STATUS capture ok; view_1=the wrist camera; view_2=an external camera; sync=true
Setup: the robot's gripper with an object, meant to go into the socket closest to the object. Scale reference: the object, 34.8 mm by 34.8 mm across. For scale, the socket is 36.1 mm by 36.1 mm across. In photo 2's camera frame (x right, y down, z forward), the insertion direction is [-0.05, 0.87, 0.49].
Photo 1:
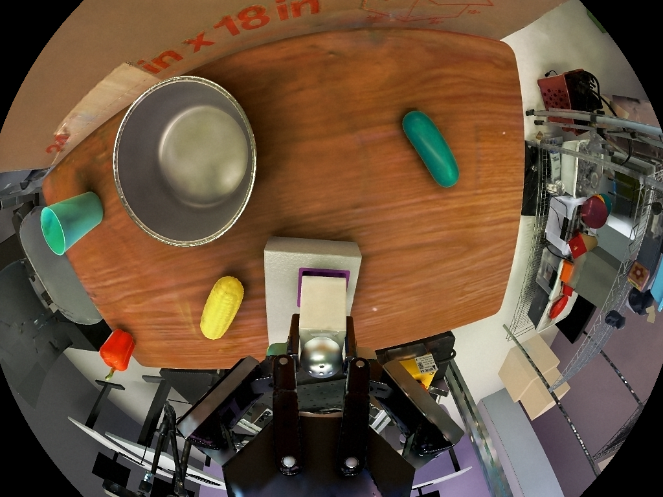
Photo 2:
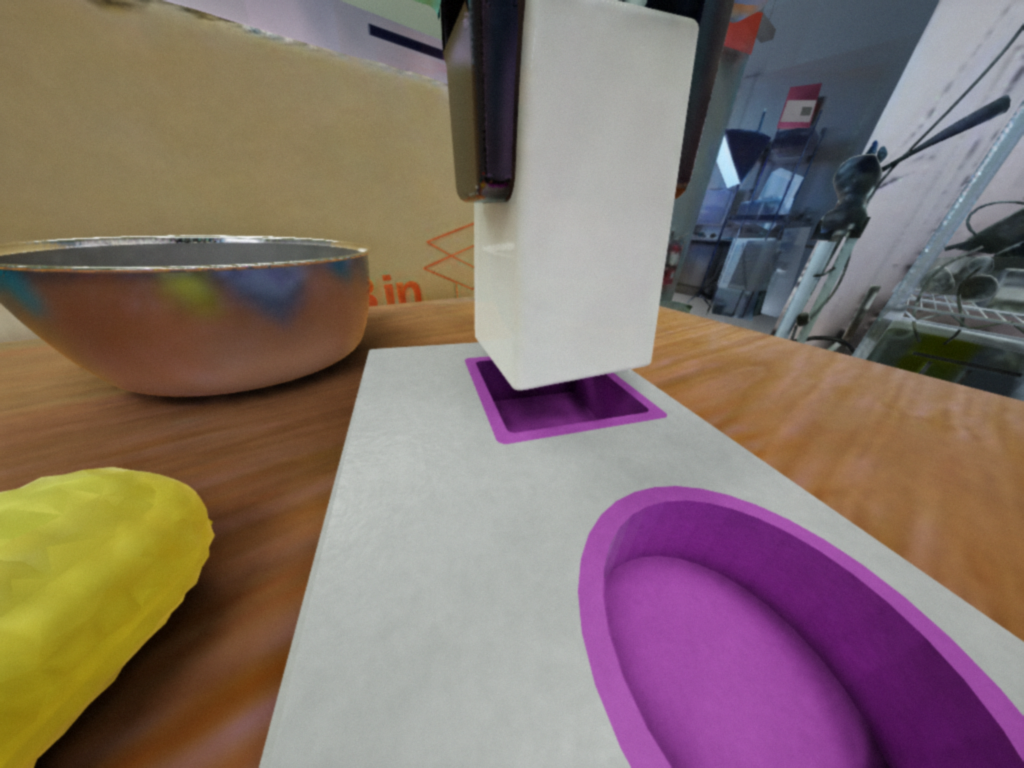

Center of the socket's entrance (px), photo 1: (322, 289)
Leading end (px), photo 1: (323, 294)
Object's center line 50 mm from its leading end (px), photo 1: (321, 338)
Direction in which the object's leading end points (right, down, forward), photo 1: [-0.01, -0.43, 0.90]
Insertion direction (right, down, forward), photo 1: [-0.07, -0.45, 0.89]
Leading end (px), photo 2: (553, 350)
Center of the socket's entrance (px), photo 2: (552, 383)
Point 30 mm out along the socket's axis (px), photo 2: (568, 267)
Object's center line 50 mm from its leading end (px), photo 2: (568, 98)
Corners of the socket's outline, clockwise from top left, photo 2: (474, 361), (579, 353), (651, 411), (508, 433)
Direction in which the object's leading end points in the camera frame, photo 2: [0.01, 0.87, 0.49]
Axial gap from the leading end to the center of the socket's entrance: 8.9 mm
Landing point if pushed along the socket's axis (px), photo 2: (549, 379)
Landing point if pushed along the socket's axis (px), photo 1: (322, 287)
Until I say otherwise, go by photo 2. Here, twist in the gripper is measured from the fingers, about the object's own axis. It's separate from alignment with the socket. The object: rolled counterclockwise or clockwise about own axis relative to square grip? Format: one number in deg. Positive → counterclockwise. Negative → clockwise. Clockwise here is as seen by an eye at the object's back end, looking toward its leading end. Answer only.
0
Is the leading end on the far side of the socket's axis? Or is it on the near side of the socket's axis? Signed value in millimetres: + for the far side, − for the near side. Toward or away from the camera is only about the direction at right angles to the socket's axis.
1.9
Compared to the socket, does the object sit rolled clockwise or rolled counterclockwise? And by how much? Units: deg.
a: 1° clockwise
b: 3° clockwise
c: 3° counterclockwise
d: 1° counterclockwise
c
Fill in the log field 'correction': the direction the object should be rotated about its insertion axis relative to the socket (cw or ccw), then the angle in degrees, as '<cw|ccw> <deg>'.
cw 3
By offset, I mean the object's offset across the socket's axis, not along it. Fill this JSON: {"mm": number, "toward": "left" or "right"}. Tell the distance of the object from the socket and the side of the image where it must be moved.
{"mm": 1.0, "toward": "right"}
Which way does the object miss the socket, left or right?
left
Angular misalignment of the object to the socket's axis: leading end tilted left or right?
Right
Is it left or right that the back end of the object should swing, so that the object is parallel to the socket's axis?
Right
